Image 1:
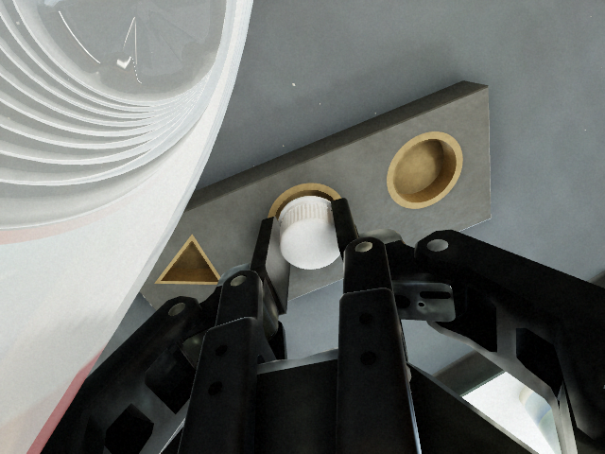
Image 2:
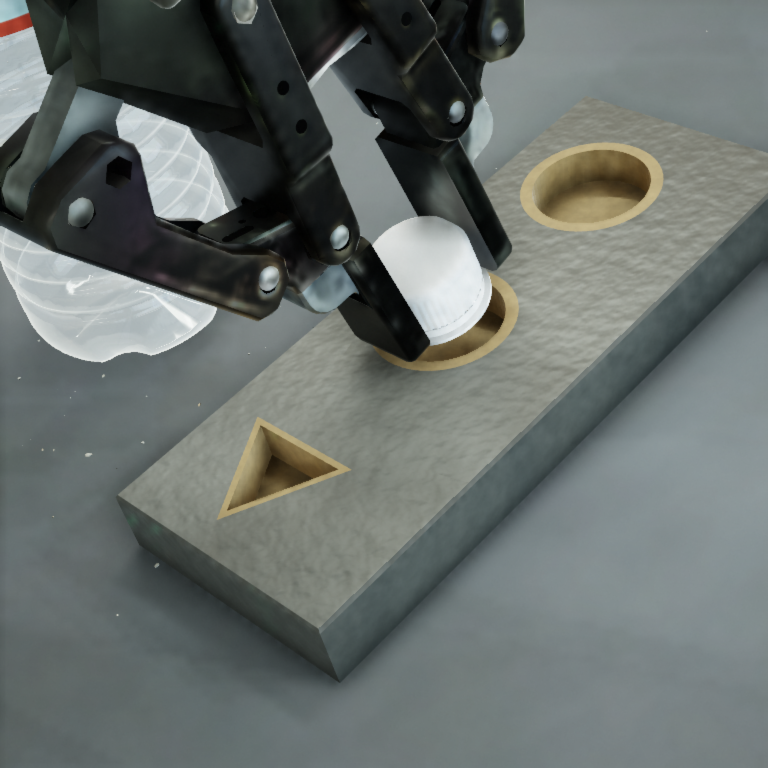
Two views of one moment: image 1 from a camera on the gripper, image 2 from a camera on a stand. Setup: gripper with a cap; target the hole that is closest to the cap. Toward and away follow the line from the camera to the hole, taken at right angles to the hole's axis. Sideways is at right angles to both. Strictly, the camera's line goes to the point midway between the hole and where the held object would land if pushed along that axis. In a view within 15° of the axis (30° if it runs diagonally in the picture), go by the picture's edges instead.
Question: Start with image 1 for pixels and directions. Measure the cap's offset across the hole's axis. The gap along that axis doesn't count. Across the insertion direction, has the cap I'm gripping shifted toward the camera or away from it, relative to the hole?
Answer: It has shifted toward the camera.
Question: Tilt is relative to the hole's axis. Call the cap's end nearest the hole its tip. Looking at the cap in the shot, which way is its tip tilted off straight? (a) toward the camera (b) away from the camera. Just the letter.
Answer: a
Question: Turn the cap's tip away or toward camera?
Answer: away
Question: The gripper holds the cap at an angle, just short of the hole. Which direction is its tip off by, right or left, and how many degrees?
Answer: Right, 11 degrees
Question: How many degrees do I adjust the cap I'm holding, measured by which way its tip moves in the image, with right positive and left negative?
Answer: -11°
